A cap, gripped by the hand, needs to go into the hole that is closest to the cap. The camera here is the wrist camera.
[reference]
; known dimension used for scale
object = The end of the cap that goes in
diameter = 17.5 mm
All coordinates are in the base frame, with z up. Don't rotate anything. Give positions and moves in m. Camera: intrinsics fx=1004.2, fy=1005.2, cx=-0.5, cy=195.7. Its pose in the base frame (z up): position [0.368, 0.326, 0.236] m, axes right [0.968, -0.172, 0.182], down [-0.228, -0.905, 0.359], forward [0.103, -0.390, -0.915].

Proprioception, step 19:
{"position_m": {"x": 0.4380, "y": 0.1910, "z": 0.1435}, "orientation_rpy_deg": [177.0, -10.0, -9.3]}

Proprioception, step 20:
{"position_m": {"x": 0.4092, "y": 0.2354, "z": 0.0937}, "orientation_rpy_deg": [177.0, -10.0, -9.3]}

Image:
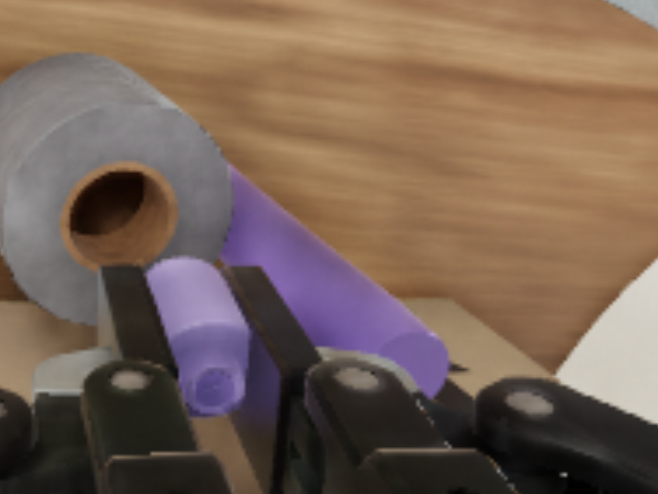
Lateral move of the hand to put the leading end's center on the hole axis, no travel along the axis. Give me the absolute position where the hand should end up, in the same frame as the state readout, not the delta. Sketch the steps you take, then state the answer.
Now at {"x": 0.4092, "y": 0.2354, "z": 0.0937}
Move by {"x": -0.0002, "y": 0.0000, "z": 0.0000}
x: 0.4092 - 0.0002 = 0.4090
y: 0.2354 + 0.0000 = 0.2354
z: 0.0937 + 0.0000 = 0.0937
Answer: {"x": 0.4090, "y": 0.2354, "z": 0.0937}
